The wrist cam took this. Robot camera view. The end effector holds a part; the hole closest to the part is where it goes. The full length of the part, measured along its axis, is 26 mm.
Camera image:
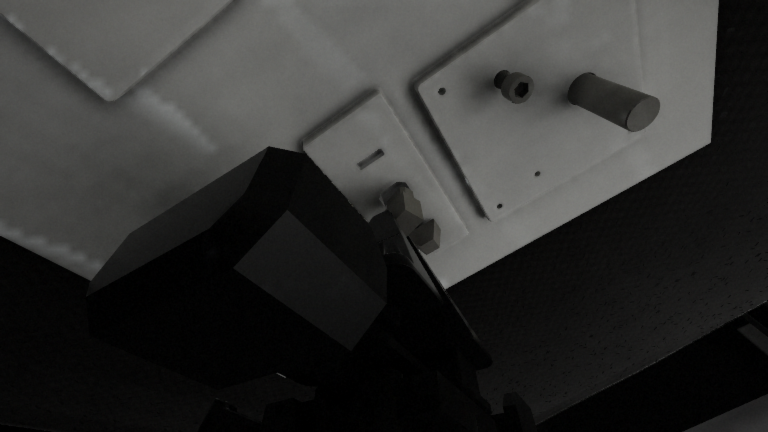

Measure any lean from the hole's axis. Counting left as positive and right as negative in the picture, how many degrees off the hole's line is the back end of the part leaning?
9°
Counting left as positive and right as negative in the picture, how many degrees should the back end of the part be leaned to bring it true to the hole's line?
-9°
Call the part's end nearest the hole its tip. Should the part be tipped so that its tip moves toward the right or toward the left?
Its tip should move toward the left.
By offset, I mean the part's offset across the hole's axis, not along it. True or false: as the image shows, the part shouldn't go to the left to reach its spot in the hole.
False
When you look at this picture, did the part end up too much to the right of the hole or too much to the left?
right
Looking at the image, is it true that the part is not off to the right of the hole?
No
